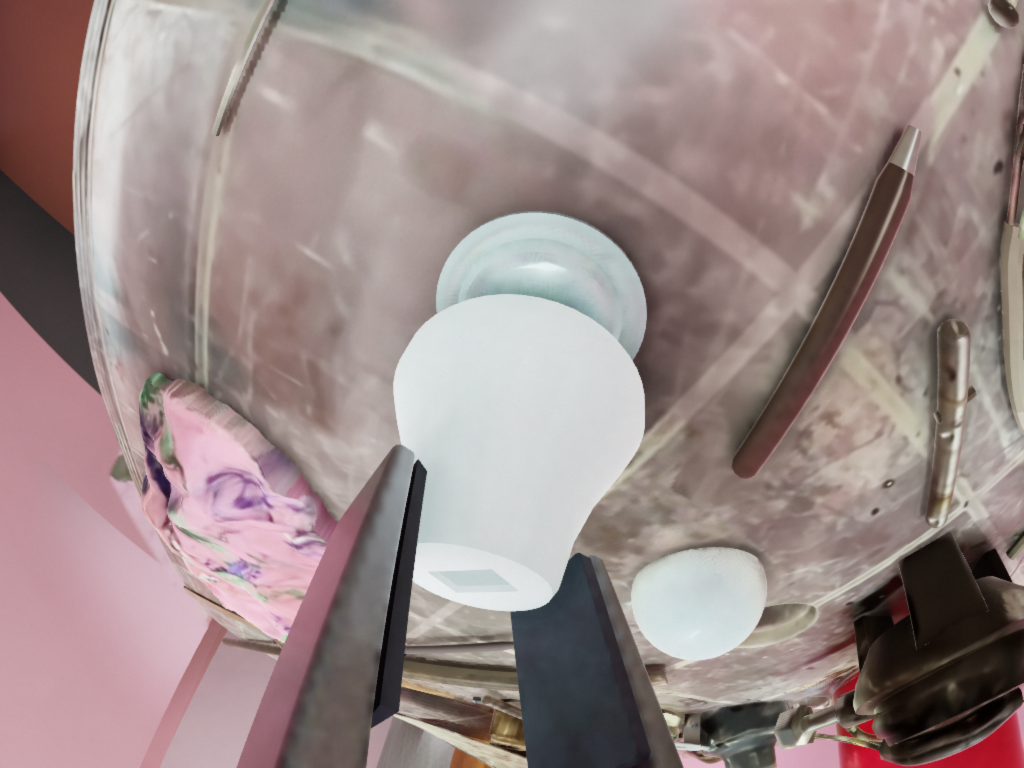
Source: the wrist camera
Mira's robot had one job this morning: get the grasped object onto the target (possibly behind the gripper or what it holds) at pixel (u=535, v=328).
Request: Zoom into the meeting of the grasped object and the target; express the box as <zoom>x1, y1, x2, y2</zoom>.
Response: <zoom>250, 150, 770, 670</zoom>
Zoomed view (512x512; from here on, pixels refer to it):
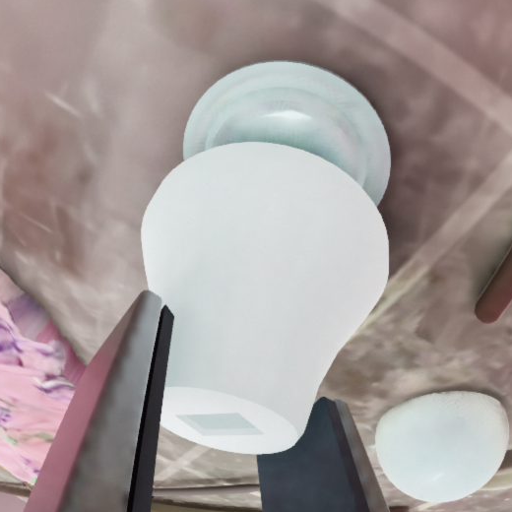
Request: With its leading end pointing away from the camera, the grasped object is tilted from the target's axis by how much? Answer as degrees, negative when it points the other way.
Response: -6
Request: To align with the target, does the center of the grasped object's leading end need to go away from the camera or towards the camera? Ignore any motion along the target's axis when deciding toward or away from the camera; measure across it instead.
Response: Towards
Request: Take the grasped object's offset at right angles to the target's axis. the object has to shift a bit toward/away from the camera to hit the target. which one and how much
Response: toward, 16.4 mm
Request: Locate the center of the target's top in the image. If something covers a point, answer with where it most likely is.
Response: (280, 175)
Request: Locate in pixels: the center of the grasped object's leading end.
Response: (266, 243)
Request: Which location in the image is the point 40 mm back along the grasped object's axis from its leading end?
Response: (228, 391)
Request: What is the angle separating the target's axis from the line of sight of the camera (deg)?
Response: 30 degrees
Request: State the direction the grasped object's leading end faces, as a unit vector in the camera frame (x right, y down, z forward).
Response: [0.19, -0.66, 0.73]
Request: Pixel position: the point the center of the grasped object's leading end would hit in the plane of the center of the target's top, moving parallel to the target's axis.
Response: (269, 231)
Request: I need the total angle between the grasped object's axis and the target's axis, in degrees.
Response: 6 degrees
